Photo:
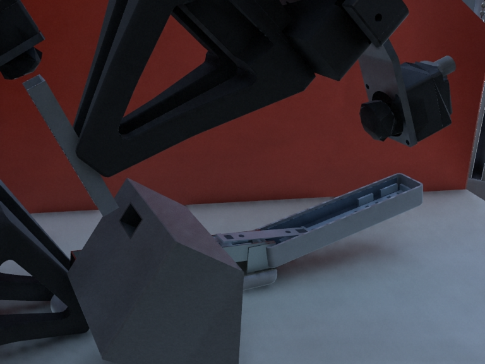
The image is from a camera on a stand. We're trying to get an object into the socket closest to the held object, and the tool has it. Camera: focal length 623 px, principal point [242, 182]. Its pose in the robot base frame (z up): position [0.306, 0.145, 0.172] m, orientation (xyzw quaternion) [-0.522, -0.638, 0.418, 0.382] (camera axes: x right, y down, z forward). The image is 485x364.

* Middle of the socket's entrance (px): [130, 220]
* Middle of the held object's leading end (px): [106, 206]
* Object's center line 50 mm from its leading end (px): [35, 84]
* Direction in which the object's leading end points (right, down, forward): [0.36, 0.80, 0.47]
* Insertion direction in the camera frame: [0.72, 0.40, 0.57]
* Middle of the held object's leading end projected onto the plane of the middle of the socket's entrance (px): [134, 218]
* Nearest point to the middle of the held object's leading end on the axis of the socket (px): [103, 207]
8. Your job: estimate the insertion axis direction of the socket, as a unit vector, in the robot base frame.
[-0.50, 0.67, -0.54]
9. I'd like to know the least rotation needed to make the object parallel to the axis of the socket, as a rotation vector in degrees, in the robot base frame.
[24, 20, 3]
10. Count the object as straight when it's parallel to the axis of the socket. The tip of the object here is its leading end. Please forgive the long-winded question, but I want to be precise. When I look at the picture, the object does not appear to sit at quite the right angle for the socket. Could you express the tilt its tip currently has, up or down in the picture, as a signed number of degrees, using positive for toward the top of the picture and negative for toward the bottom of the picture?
-31°
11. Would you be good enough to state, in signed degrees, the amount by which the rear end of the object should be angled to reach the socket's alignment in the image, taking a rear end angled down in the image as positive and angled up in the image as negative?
+31°
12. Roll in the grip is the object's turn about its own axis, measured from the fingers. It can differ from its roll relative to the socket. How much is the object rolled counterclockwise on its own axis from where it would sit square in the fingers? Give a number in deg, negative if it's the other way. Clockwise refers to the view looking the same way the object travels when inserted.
2
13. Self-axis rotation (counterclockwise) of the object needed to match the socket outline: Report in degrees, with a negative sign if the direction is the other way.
-2
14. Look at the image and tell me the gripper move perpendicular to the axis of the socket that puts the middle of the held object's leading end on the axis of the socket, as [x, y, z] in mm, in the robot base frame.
[-1.0, -1.8, -1.4]
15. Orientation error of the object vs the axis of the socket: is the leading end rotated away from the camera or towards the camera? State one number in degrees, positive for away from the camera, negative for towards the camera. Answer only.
4
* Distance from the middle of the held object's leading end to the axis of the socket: 2 mm
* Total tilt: 32°
